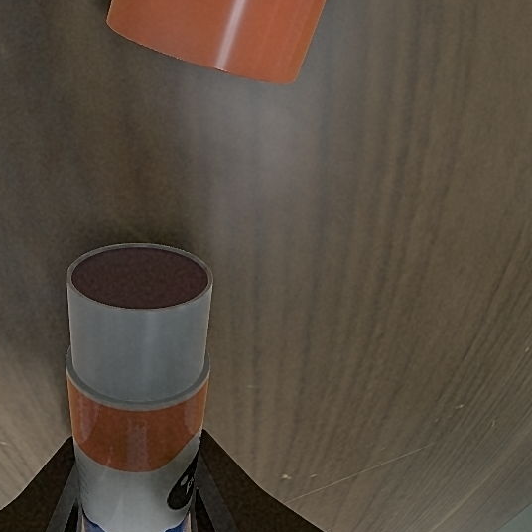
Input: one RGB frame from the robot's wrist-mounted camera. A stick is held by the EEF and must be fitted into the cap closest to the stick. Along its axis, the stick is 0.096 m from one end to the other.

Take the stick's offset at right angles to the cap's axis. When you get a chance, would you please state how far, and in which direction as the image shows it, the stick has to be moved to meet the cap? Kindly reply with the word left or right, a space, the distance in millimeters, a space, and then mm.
left 1.4 mm

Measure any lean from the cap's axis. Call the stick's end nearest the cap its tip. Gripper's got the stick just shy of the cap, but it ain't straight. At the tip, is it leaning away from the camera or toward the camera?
Away

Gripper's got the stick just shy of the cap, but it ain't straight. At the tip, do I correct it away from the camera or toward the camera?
Toward

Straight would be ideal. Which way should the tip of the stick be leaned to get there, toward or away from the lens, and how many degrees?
Toward the lens, 10°

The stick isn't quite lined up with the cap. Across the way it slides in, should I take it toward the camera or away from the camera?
away

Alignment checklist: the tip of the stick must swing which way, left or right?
right

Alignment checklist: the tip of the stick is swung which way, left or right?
left

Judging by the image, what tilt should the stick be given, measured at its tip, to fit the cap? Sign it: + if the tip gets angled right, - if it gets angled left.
15°
